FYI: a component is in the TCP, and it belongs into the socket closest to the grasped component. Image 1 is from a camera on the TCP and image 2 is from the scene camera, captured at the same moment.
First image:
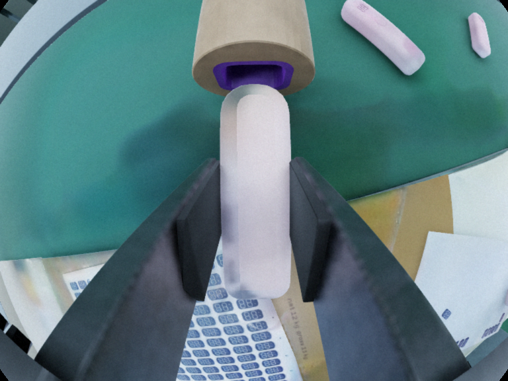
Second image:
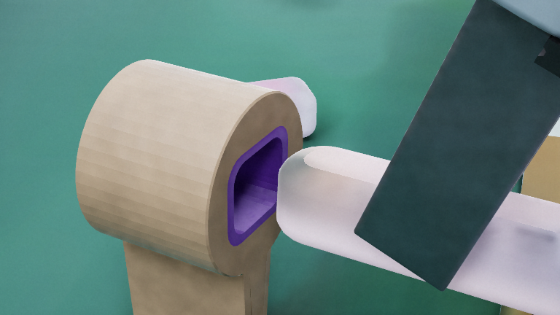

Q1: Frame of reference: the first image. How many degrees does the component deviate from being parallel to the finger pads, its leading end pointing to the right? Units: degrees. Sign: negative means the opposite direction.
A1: 0

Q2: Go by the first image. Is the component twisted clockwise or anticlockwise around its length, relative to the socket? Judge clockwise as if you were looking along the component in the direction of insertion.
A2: clockwise

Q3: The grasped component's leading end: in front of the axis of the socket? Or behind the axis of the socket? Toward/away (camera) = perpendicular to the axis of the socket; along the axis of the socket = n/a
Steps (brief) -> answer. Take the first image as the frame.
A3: The first image: leading end at [254, 90], socket at [253, 77]
The second image: leading end at [284, 184], socket at [258, 185]
Let g be the gap along the axis, d the offset away from the first image's camera, and s the offset to the right in the first image
s ≈ 0.1 mm
In the first image it looks 6.6 mm out along the axis: 0.88 g + 0.47 d = 6.6
In the second image it looks -2.4 mm across the axis (down is positive): 0.85 d - 0.53 s = -2.4
Solving: g = 9.0 mm, d = -2.8 mm
Answer: in front

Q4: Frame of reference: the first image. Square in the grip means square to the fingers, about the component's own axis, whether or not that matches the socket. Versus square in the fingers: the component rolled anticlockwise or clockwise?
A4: clockwise
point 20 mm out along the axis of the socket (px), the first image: [253, 113]
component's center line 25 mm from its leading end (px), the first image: [254, 140]
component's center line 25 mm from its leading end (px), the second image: [356, 205]
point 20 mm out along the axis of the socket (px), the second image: [314, 201]
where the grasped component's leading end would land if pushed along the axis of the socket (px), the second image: [259, 177]
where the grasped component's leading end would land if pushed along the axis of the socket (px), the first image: [254, 74]

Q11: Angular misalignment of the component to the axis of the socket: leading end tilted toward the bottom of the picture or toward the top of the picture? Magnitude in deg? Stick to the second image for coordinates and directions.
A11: 1 degree down
